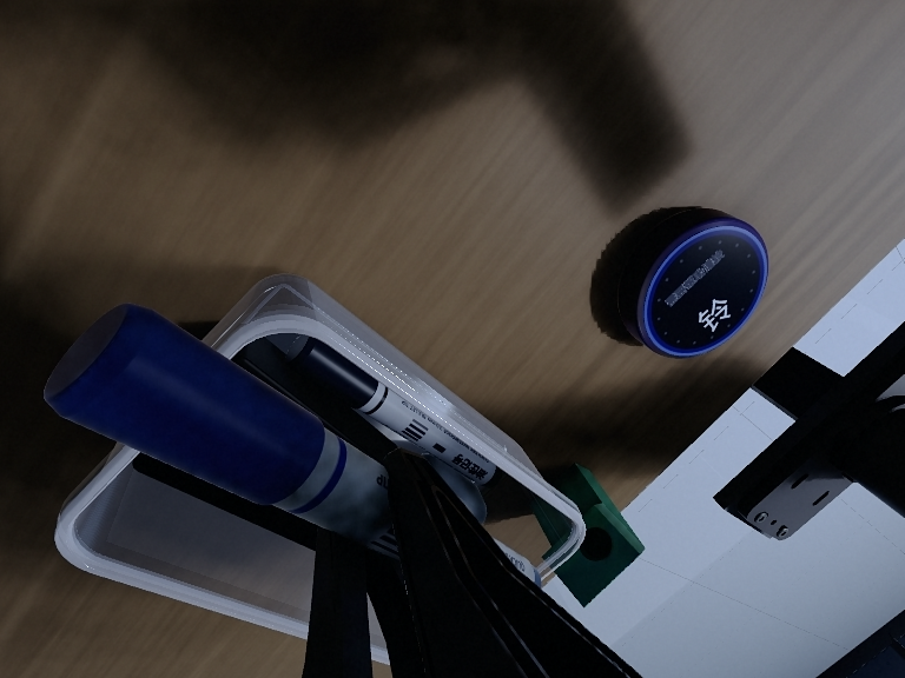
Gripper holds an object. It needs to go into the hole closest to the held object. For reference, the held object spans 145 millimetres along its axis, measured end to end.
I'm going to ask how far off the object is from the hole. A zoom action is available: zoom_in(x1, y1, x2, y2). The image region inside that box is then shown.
zoom_in(470, 470, 660, 660)
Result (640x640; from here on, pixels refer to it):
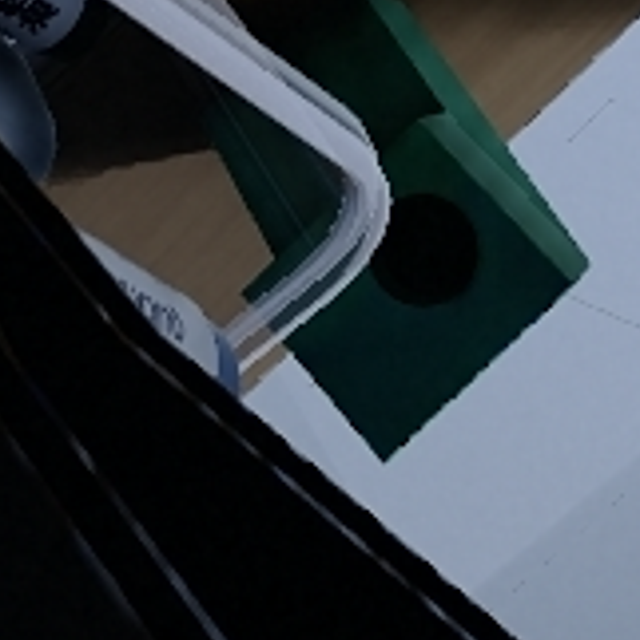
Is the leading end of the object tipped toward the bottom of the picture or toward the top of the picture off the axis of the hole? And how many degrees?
Unclear from this view: probably between 6° down and 47° down. I'd look again from closer, or from another side.
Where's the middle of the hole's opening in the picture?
(421, 249)
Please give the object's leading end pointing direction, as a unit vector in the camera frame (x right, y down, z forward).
[0.52, 0.55, 0.65]
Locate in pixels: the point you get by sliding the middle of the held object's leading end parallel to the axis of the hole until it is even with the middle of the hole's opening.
(401, 257)
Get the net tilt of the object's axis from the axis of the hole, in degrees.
23°
